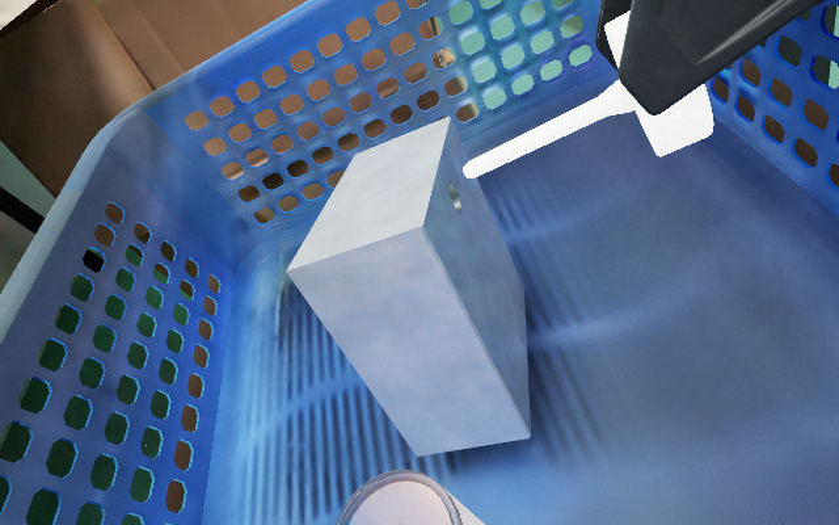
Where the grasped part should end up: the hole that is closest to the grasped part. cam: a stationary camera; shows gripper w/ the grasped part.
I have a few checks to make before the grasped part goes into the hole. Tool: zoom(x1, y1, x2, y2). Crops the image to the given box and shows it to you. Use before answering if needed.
zoom(410, 90, 600, 280)
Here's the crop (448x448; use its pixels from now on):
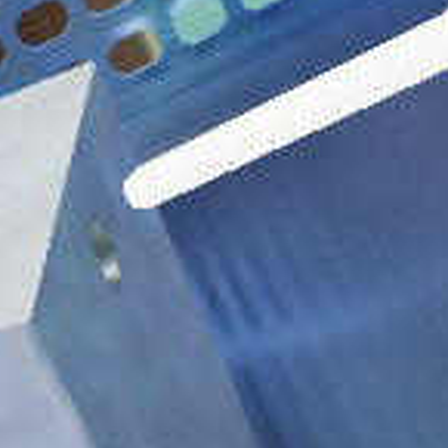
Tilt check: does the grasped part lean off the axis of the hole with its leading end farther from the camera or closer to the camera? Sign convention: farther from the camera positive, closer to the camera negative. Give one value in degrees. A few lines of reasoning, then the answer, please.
If it were straight, the grasped part would be seen about 78° from end-on
It's seen about 75° from end-on
Its tail end leans 78 - 75 = 3° closer to the camera, so its leading end points farther from the camera
So: 3
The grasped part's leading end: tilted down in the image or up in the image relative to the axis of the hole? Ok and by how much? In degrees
6° down
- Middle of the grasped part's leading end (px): (130, 194)
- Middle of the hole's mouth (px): (105, 255)
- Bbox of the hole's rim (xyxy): [92, 221, 119, 288]
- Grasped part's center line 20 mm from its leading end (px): (291, 116)
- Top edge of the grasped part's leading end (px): (122, 177)
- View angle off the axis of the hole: 76°
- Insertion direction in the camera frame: [-0.90, 0.28, 0.34]
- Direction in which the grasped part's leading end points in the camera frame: [-0.84, 0.36, 0.40]
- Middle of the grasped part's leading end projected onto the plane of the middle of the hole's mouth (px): (90, 209)
